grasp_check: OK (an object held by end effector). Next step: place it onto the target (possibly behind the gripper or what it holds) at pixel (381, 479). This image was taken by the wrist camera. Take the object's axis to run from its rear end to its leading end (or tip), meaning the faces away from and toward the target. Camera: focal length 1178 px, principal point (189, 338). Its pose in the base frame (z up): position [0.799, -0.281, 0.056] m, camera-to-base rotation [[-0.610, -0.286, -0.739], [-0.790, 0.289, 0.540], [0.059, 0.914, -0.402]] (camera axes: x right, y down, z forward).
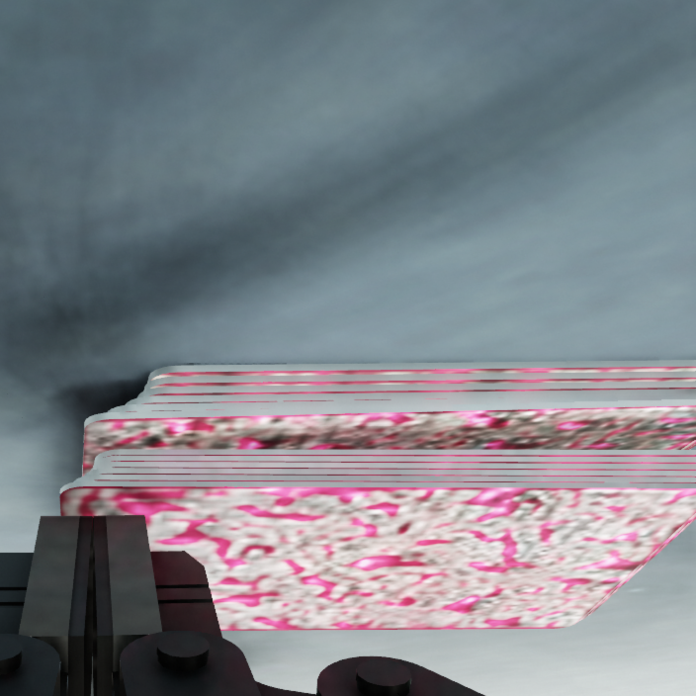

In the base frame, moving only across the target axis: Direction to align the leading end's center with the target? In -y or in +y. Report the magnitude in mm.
-y, 2.9 mm

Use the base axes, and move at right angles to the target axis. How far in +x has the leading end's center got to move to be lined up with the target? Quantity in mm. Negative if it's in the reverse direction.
4.0

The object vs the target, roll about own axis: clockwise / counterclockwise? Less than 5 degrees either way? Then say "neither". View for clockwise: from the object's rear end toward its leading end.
neither

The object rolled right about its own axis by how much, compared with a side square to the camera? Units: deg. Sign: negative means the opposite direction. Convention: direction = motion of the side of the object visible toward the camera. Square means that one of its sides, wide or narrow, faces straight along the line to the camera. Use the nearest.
14

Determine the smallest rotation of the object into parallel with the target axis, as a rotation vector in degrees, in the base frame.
[-3, -7, 0]

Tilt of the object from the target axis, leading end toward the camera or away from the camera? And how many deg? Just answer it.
away, 8 degrees

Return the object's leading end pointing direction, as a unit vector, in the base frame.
[-0.13, 0.06, -0.99]

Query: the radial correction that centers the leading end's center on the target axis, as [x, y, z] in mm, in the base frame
[4.0, -2.9, 0.0]

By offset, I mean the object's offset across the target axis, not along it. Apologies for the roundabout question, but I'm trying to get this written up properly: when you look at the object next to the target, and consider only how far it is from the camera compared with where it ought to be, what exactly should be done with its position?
Move it closer to the camera

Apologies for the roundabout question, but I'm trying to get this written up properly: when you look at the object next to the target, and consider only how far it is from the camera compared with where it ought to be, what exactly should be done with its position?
Move it closer to the camera

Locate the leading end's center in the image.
(383, 536)

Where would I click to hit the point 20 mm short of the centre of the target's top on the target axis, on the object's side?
(398, 613)

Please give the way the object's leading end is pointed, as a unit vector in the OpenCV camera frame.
[-0.03, -0.85, 0.53]

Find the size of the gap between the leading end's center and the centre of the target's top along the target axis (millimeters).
7.5 mm

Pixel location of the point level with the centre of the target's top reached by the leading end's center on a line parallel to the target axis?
(376, 488)

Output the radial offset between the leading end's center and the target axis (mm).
4.9 mm
